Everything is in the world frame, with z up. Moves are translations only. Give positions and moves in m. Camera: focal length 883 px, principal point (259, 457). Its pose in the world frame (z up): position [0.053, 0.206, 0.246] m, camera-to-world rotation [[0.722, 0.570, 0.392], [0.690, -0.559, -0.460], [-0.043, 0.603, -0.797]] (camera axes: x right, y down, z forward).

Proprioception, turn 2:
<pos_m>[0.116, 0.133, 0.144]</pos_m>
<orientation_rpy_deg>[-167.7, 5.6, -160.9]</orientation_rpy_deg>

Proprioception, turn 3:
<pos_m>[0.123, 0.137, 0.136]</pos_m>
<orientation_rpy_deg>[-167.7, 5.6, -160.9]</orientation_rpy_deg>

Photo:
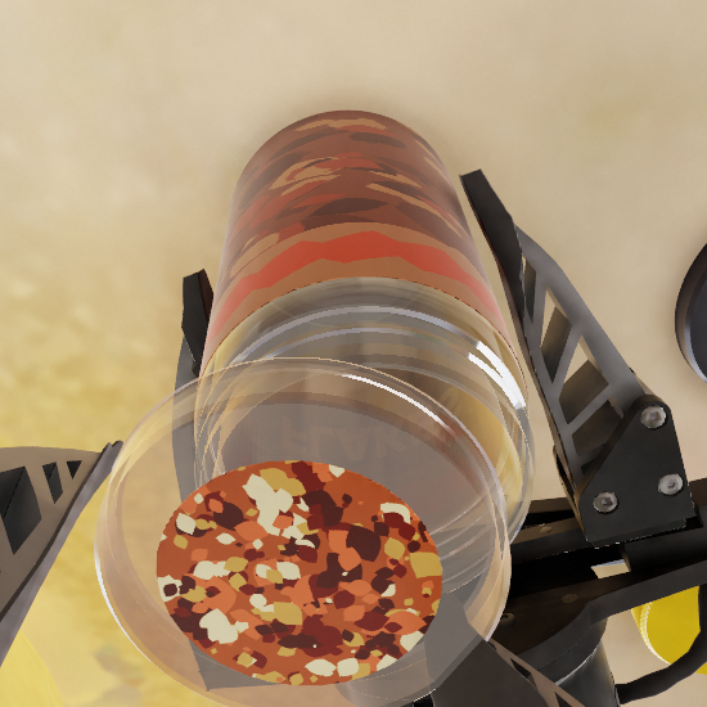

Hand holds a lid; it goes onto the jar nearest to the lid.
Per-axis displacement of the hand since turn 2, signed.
[0.007, 0.004, -0.008]
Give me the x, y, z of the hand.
[0.123, 0.137, 0.136]
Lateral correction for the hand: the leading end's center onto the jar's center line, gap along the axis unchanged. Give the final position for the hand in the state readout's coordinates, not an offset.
[0.131, 0.144, 0.136]
